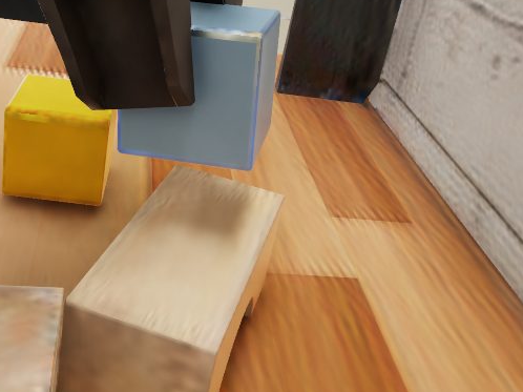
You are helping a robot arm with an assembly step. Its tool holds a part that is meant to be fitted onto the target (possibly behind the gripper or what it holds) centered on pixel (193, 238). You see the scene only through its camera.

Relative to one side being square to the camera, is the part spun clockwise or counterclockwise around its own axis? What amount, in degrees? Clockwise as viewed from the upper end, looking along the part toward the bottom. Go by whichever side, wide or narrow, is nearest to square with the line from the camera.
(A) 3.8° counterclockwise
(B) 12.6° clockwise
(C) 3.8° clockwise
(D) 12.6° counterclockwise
B
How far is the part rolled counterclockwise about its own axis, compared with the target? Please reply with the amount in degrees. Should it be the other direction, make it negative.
4.1
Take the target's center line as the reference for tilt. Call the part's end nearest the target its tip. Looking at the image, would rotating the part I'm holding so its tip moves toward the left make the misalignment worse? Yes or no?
No
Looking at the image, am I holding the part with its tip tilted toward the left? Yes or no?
No
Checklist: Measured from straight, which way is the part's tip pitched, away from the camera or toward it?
The tip is pitched 4.5° toward the camera.
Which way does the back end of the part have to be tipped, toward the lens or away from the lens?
Toward the lens
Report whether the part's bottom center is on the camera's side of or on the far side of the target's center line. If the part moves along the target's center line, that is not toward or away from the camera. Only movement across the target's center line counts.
far side
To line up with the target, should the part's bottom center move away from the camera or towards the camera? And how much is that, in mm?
15 mm towards
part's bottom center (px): (199, 140)
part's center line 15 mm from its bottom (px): (202, 77)
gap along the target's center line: 16 mm
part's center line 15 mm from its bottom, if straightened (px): (209, 80)
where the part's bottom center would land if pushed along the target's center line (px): (188, 200)
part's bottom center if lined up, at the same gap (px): (204, 174)
